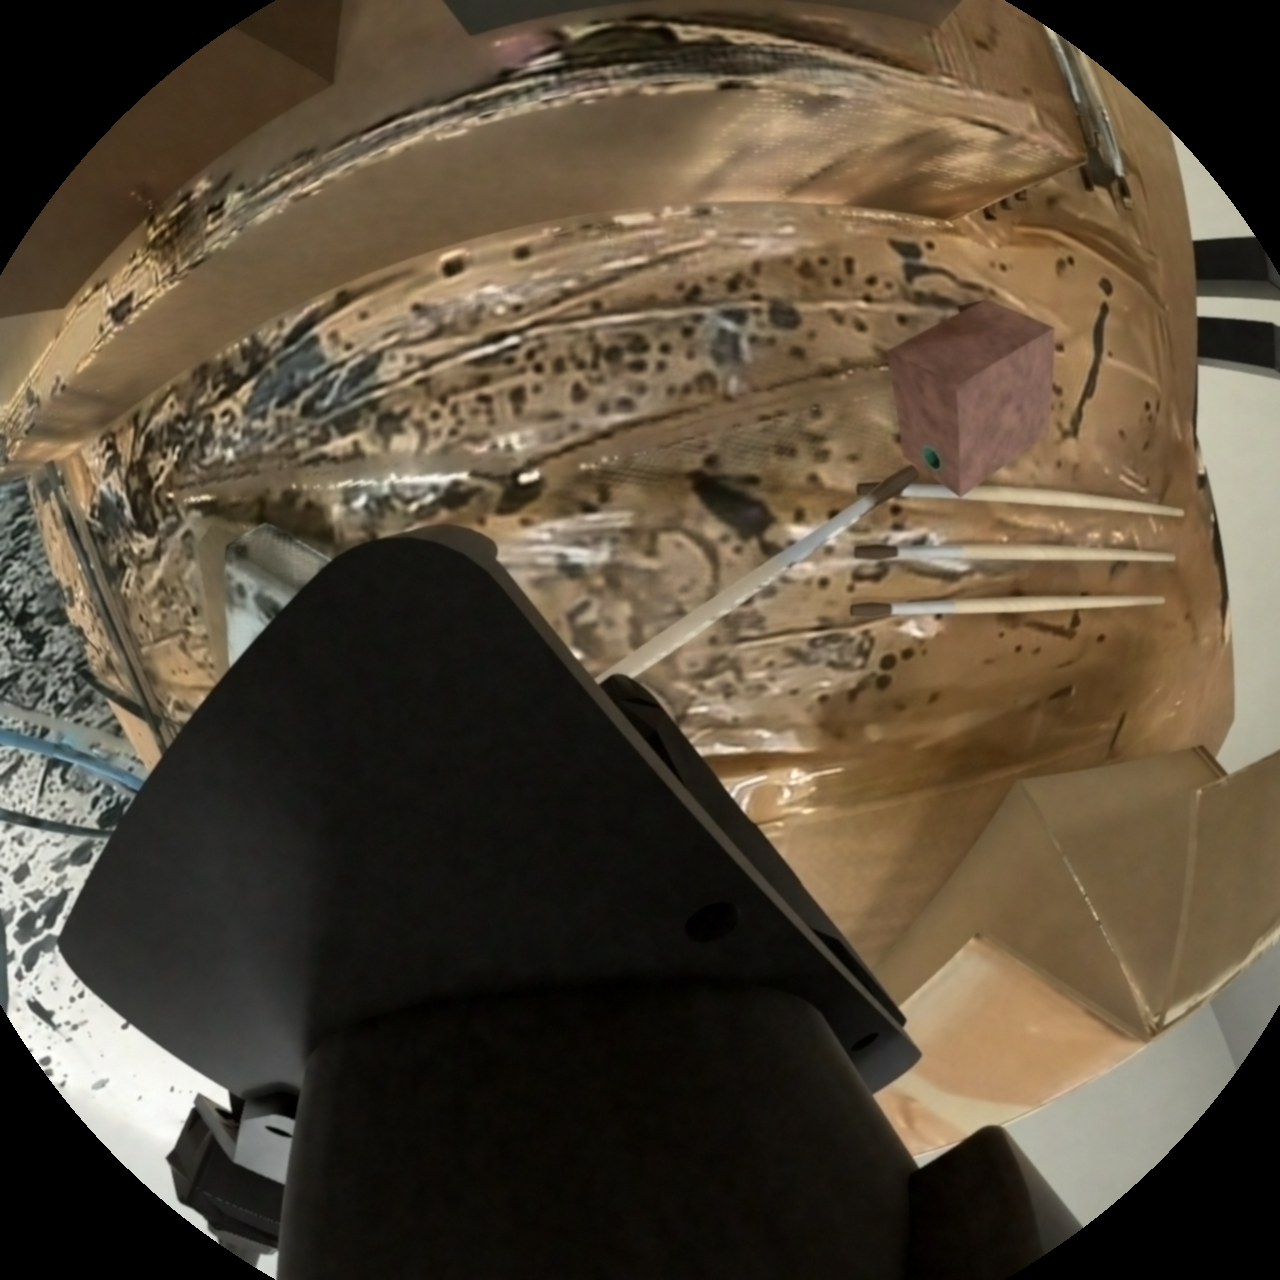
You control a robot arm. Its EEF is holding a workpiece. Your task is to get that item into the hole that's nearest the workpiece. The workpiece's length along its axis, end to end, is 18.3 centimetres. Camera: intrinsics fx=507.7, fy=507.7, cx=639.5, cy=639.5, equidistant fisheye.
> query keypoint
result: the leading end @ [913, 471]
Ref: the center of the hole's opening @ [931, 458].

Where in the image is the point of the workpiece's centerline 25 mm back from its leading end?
[844, 519]
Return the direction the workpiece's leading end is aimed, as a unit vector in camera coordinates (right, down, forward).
[0.82, -0.56, -0.12]
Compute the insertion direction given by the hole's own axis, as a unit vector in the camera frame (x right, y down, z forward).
[0.83, -0.55, -0.13]
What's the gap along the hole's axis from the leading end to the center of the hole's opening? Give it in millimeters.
12.7 mm
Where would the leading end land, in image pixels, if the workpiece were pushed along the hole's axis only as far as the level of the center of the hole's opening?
[945, 450]
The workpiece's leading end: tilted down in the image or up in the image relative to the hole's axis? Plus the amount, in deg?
1° up
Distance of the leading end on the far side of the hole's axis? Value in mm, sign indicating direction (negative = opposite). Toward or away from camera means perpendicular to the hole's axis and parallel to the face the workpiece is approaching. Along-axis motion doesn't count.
-8.9
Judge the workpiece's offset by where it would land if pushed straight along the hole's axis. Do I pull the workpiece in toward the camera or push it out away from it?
Push it out away from the camera, 8.9 mm.
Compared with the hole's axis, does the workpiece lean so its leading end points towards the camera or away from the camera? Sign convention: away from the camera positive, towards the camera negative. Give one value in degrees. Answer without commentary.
0
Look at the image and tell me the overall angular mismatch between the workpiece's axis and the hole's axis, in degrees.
1
